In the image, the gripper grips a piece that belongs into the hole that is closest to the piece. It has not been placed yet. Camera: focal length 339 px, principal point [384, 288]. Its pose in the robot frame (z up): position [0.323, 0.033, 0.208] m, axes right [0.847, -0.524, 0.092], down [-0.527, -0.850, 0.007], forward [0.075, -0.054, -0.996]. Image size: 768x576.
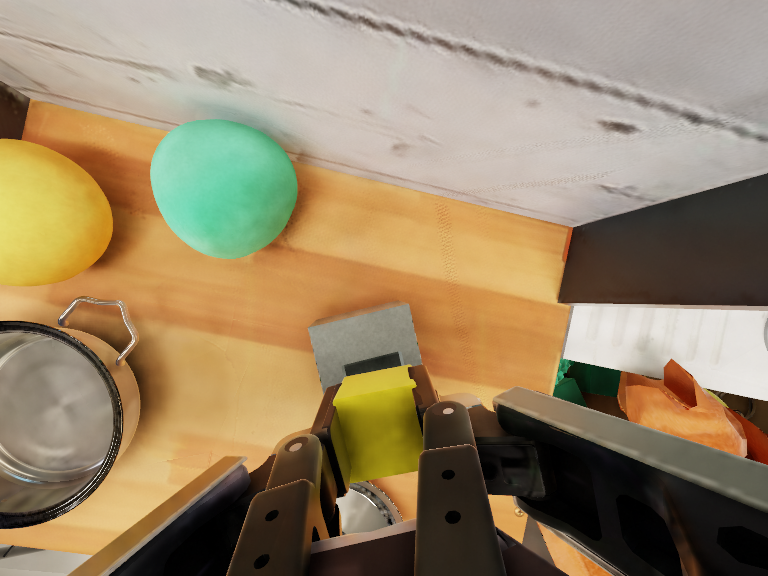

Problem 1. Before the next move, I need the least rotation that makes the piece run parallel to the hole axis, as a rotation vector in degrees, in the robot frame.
[3, 6, 0]
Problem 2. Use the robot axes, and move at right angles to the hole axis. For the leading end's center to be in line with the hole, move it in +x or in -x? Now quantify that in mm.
-x, 1.0 mm
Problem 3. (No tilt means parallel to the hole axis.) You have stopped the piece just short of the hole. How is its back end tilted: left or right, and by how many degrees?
Left, 6°
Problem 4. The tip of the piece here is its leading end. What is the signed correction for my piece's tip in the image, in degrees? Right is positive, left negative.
-6°
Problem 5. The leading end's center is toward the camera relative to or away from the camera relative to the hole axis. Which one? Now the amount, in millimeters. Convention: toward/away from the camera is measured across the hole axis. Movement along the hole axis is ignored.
toward, 0.8 mm
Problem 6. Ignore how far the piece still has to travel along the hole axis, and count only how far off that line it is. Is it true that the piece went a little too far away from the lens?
No
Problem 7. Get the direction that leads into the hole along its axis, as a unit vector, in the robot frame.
[0.00, 0.00, -1.00]
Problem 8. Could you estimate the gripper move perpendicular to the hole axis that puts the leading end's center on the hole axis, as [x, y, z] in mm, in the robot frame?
[-1.0, -0.5, 0.0]
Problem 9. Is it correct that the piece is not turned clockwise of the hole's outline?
No
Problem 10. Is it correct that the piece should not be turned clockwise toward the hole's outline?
Yes
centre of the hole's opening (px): [378, 387]
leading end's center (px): [384, 403]
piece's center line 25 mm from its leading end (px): [382, 429]
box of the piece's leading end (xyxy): [343, 363, 424, 443]
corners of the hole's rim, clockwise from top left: [341, 365], [401, 350], [414, 409], [355, 425]
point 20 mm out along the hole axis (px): [381, 401]
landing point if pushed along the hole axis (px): [379, 386]
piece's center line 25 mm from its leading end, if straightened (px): [390, 428]
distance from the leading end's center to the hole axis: 1.1 mm
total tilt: 6°
